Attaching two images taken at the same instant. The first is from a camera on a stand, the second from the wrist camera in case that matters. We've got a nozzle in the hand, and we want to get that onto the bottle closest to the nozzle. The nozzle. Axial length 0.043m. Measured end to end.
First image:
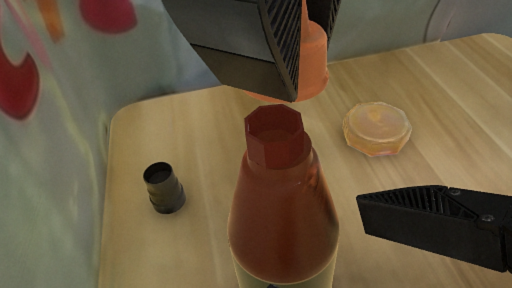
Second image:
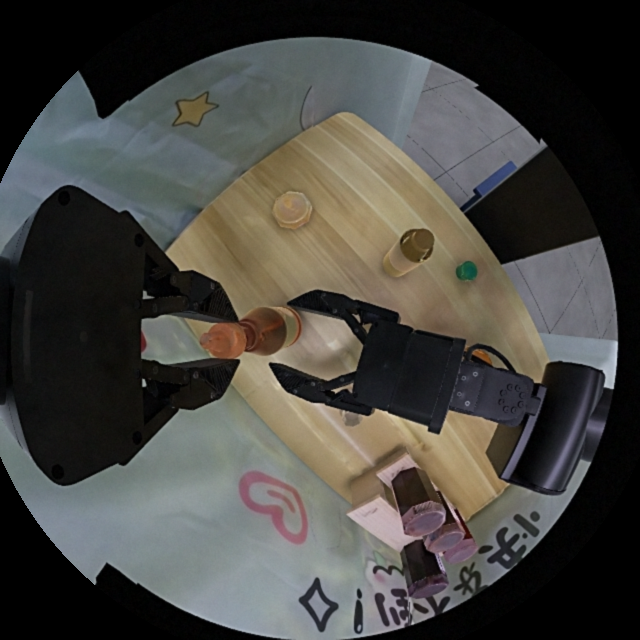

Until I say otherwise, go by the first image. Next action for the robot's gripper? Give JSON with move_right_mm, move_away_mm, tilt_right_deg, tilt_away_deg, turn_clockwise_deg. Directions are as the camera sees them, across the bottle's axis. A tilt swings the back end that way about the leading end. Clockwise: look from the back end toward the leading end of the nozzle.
{"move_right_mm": -4.2, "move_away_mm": 0.2, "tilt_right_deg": -2, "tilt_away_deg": -6, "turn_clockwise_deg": 0}
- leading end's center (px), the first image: (282, 78)
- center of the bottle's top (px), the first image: (273, 123)
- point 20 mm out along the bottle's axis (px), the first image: (271, 83)
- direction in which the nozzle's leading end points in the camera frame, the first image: [0.03, 0.75, 0.66]
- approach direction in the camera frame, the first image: [0.08, 0.69, 0.72]
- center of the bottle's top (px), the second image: (236, 339)
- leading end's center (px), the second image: (229, 340)
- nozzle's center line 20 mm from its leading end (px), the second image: (218, 340)
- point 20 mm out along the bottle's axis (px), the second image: (227, 342)
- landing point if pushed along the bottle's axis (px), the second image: (239, 337)
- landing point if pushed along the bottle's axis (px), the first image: (284, 123)
